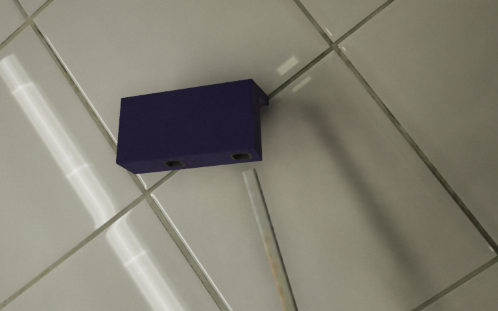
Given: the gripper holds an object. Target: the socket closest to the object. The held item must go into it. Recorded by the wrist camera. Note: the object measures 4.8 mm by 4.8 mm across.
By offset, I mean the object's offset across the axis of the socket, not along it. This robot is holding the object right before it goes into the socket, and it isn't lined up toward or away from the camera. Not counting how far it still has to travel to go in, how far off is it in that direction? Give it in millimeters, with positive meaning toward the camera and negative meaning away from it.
-1.8 mm
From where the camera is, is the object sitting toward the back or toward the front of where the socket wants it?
back
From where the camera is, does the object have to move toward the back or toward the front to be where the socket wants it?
front
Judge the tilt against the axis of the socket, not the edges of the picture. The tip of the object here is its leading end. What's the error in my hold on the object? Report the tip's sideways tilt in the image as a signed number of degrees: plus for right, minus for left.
-14°
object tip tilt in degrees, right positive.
-14
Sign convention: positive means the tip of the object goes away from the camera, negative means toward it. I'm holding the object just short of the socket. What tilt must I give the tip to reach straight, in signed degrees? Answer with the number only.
5
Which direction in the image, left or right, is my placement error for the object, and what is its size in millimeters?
Right, 2.6 mm
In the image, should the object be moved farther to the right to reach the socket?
No
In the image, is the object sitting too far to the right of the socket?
Yes
